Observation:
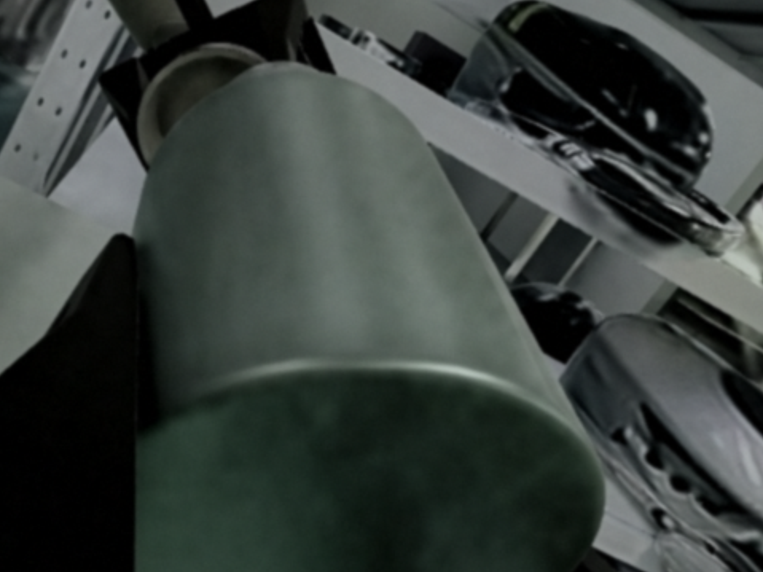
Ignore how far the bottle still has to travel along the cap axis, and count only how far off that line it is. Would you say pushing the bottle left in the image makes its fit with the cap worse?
No
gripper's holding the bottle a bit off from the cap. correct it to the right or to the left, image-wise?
to the left
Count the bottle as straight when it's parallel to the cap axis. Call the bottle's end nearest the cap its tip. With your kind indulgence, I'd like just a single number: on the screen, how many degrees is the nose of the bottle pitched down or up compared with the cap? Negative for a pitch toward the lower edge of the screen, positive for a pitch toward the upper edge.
+15°
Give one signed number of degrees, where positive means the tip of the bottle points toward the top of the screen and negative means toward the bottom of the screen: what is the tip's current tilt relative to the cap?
15
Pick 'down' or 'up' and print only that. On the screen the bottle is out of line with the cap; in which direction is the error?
up
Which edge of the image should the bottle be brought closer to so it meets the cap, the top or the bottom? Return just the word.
bottom
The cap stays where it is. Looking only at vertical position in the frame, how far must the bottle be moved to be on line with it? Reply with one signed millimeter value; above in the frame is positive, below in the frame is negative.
-3.0 mm
